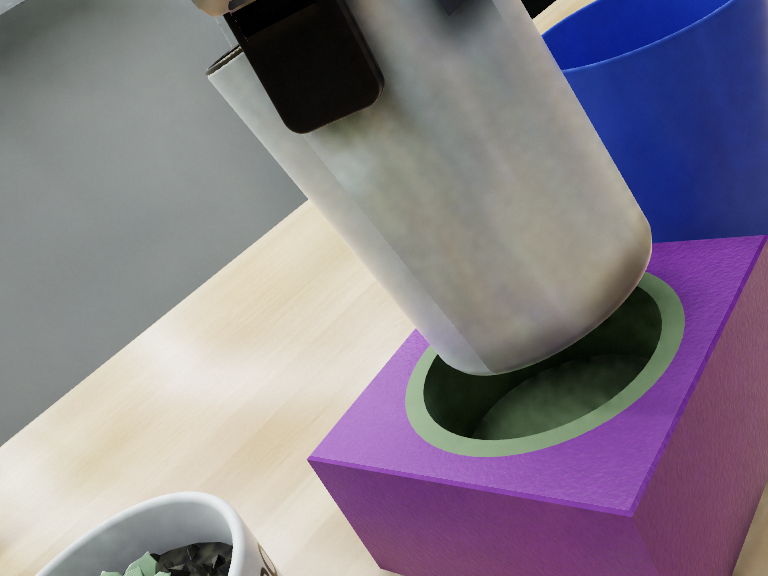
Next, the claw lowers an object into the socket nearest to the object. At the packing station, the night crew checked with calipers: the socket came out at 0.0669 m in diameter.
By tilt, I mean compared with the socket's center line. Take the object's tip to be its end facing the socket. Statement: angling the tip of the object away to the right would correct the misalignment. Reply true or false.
false
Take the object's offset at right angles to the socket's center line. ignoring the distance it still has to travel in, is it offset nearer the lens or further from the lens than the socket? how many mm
further from the lens, 6.8 mm
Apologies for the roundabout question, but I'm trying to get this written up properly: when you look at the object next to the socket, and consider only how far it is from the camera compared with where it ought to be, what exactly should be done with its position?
Move it closer to the camera
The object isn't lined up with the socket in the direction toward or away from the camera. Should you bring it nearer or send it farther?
Nearer
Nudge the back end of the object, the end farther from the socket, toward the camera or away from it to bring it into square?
Toward the camera
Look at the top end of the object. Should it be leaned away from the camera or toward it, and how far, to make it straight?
Toward the camera, 3 degrees
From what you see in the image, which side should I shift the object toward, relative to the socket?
The left
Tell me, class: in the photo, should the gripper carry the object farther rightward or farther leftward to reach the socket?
It should carry it farther leftward.
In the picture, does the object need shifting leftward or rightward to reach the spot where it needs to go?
It needs shifting leftward.
